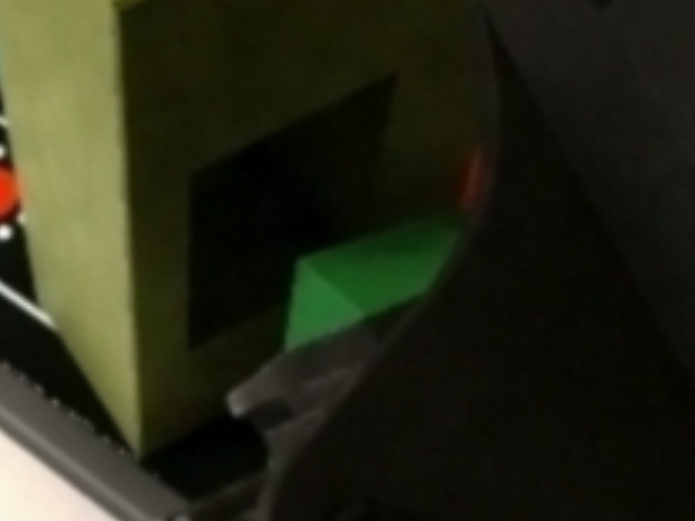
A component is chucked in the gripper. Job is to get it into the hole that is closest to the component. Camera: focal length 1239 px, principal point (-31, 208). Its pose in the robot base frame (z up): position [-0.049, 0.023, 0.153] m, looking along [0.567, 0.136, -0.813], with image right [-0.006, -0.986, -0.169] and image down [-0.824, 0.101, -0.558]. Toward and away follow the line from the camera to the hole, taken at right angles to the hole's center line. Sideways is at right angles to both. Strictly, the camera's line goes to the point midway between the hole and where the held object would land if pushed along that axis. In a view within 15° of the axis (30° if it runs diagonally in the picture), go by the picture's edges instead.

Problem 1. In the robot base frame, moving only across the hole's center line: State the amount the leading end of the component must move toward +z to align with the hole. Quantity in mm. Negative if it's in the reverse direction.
18.5
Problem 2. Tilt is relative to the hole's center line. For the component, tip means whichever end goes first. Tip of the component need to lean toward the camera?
Yes
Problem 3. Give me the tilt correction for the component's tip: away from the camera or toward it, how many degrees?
Toward the camera, 14°
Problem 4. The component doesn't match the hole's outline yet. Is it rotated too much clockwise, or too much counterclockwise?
It's rotated too much clockwise.
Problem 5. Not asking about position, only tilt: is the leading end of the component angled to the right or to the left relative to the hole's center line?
left
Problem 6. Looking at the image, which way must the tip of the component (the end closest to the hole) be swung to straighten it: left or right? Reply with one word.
right
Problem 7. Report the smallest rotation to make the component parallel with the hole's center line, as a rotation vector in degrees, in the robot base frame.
[7, -14, -2]
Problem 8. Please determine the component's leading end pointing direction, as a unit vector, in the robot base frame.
[0.85, 0.46, -0.27]
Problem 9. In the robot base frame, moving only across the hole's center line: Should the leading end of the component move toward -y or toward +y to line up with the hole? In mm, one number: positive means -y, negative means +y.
-3.8
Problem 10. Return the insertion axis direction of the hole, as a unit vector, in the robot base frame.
[0.90, 0.44, 0.00]
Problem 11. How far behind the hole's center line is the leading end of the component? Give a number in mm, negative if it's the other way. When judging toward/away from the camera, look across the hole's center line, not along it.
18.8
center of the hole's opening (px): (283, 223)
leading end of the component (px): (359, 349)
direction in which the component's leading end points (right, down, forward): [-0.41, -0.50, 0.76]
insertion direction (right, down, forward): [-0.44, -0.69, 0.57]
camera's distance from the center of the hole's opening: 16.1 cm
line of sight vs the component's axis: 57 degrees
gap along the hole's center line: 12.1 mm
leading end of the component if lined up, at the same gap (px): (342, 294)
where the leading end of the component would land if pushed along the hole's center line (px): (304, 282)
